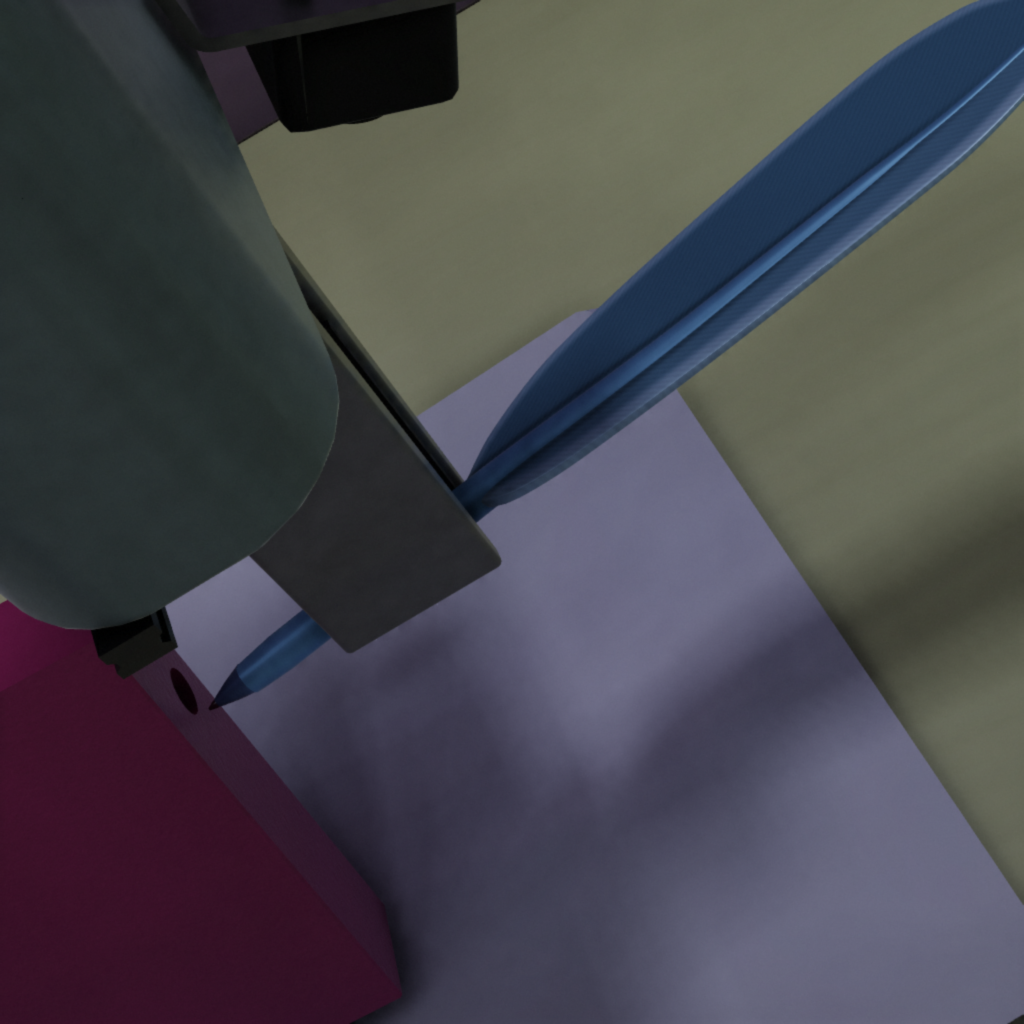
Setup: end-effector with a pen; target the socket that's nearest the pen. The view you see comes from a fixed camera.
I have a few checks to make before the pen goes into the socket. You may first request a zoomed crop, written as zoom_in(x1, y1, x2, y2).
zoom_in(100, 600, 340, 840)
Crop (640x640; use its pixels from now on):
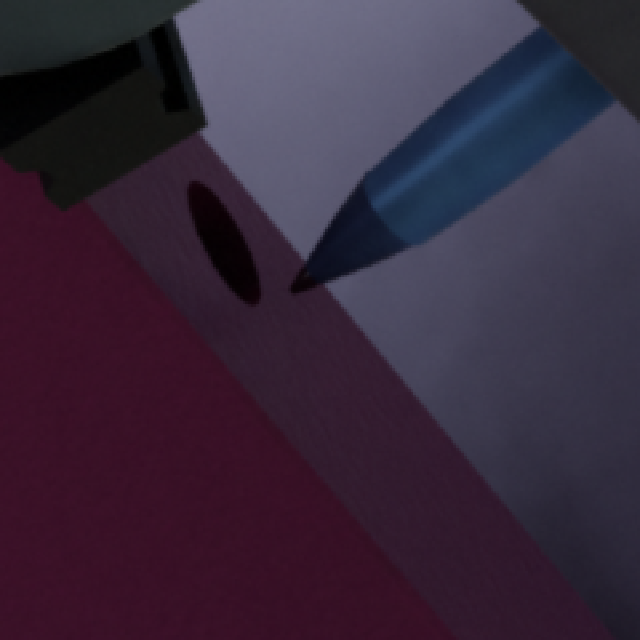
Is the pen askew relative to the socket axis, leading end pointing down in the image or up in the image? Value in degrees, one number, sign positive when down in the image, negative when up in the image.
10
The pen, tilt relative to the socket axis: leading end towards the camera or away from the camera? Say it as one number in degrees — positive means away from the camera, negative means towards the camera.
7
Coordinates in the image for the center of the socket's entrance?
(224, 243)
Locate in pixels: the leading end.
(291, 291)
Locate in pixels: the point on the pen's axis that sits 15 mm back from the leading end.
(463, 151)
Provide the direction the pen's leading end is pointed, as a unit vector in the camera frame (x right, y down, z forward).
[-0.76, 0.61, 0.22]
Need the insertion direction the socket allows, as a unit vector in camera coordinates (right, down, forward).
[-0.88, 0.47, 0.11]
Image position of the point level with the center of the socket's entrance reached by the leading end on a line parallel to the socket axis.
(257, 309)
